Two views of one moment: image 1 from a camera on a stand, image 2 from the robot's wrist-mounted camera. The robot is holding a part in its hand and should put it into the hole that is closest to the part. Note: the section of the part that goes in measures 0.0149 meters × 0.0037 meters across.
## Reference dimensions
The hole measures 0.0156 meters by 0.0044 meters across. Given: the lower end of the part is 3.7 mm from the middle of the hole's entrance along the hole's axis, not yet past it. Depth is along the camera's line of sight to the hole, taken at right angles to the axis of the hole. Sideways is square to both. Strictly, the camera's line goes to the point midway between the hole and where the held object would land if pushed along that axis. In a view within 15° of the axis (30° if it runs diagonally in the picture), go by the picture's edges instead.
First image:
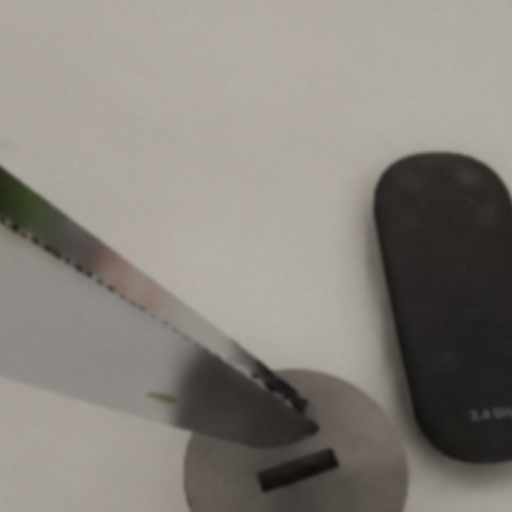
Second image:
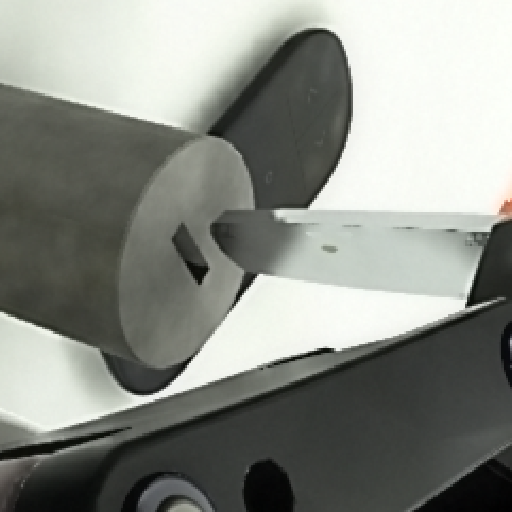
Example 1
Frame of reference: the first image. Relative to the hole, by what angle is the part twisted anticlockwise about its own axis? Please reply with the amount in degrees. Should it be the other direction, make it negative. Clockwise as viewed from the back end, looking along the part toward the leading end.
-9

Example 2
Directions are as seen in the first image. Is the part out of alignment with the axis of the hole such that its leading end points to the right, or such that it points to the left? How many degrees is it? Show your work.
Leading end at [295, 433]
30 mm back along its center line: [195, 387]
If it were straight, that would be at [296, 303]
The difference has a component of 102.8 px to the left
At about 8.67 px/mm, that's 102.8 / 8.67 = 11.9 mm
Its back end leans asin(11.9 / 30) = 23° that way, so its leading end points to the right
Answer: right, 23°

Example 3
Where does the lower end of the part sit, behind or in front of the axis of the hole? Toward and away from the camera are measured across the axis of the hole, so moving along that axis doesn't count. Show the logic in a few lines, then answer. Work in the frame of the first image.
The first image: leading end at [295, 433], hole at [298, 469]
The second image: leading end at [224, 240], hole at [191, 254]
Let g be the gap along the axis, d the offset away from the first image's camera, and s the offset to the right in the first image
s ≈ -0.5 mm
In the first image it looks 6.5 mm out along the axis: 0.4 g + 0.92 d + 0.01 s = 6.5
In the second image it looks 5.1 mm out along the axis: 0.86 g + 0.37 d + 0.35 s = 5.1
Solving: g = 3.8 mm, d = 5.4 mm
Answer: behind

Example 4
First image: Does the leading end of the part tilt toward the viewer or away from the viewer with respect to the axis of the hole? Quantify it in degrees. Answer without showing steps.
away, 18°

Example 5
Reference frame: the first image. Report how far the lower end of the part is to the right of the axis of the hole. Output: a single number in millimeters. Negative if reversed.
-0.5

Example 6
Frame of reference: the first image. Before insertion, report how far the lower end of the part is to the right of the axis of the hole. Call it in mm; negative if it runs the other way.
-0.5
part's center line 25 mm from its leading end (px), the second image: [307, 246]
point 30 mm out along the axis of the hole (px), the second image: [340, 296]
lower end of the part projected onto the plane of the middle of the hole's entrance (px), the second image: [207, 235]
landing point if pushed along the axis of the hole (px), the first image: [295, 442]

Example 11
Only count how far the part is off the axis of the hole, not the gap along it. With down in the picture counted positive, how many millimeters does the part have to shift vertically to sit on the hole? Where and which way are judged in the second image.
4.1 mm

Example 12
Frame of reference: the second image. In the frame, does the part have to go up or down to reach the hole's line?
It has to go down in the frame.
